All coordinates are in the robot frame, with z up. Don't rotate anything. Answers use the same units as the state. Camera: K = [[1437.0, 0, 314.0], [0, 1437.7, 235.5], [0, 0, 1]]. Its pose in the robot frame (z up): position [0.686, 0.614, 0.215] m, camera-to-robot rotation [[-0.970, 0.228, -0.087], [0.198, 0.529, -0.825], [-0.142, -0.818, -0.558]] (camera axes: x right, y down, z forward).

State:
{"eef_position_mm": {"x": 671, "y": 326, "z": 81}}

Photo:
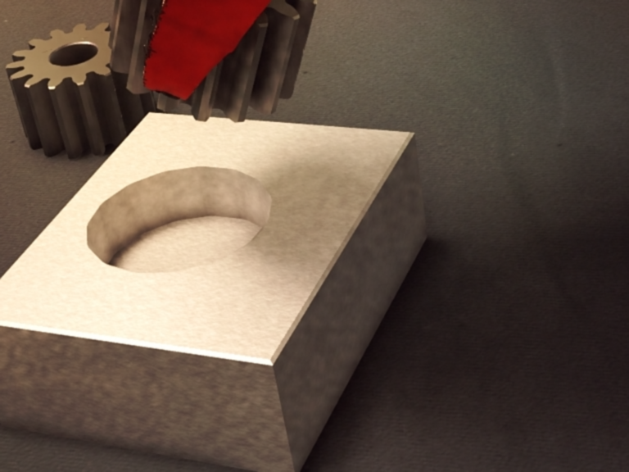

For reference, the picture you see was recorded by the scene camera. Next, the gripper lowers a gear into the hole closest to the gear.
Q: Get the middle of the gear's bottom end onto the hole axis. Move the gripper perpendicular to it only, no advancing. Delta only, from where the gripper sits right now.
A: {"x": 13, "y": -3, "z": 0}
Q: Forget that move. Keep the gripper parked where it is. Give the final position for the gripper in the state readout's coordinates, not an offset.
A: {"x": 671, "y": 326, "z": 81}
